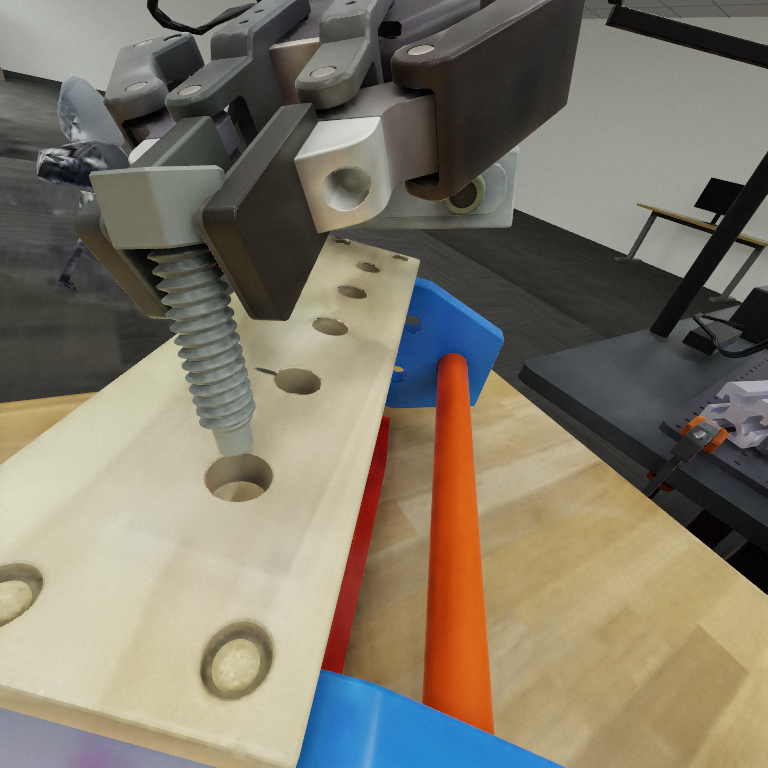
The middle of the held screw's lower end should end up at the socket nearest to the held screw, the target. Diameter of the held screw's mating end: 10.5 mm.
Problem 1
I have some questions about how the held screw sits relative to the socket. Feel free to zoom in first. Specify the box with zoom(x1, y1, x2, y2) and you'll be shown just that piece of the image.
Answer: zoom(30, 240, 370, 580)
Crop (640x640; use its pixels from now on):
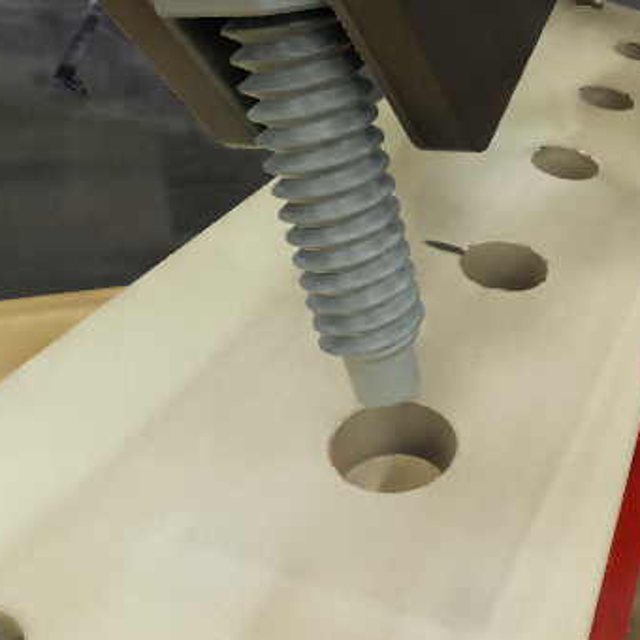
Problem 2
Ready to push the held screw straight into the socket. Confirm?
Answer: No. Swing the held screw's back end 14° right and 11° towards the camera, pivoting on its lower end. Then guide it straight in.
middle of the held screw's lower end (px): (390, 390)
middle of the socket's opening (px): (395, 442)
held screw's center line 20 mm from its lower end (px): (345, 225)
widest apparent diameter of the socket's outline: 127 px
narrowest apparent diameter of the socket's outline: 91 px
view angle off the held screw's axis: 58°
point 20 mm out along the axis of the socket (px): (400, 310)
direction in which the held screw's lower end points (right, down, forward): [0.06, 0.89, 0.45]
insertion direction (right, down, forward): [-0.22, 0.81, 0.55]
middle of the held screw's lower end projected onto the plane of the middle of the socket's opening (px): (388, 439)
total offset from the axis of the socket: 1 mm
